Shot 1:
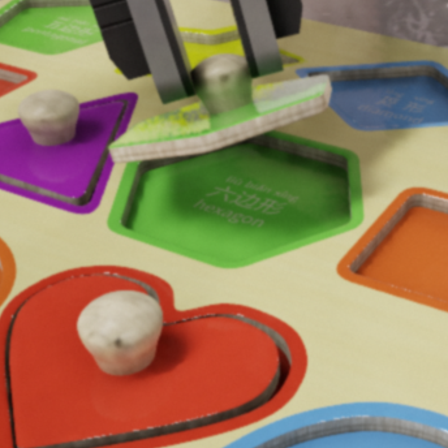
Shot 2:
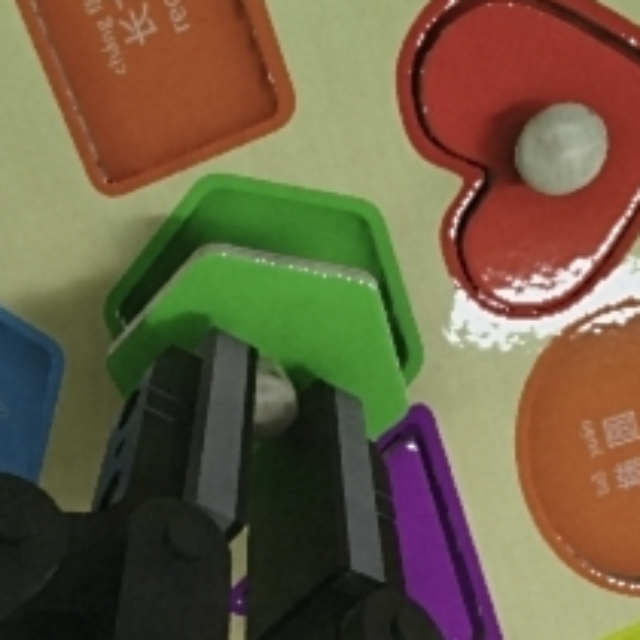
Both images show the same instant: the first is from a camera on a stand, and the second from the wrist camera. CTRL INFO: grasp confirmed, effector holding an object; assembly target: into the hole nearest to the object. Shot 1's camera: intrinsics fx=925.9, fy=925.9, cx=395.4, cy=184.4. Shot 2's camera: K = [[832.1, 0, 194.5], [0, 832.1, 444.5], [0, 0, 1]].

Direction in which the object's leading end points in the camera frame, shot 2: [0.06, -0.66, 0.75]

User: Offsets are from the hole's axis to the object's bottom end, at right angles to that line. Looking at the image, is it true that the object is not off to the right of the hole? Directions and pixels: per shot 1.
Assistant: Yes

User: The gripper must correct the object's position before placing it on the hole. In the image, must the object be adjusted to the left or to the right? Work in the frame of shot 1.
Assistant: To the right
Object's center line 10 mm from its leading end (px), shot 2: [259, 411]
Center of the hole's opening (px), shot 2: [262, 335]

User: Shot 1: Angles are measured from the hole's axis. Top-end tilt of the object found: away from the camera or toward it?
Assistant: The top end is tilted 18.1° away from the camera.

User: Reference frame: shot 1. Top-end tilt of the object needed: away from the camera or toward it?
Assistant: The top end needs tilting 18.1° toward the camera.
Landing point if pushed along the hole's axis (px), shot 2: [259, 354]
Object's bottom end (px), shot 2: [259, 373]
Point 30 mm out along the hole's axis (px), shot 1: [232, 59]

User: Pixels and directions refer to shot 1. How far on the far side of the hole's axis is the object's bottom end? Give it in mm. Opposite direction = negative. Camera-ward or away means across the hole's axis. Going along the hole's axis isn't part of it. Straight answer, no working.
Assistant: 3

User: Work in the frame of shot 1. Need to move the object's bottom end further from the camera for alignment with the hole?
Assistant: No
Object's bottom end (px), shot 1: [228, 124]
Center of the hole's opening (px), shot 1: [241, 188]
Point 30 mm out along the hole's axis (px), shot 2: [262, 377]
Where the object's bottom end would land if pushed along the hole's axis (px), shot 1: [232, 180]
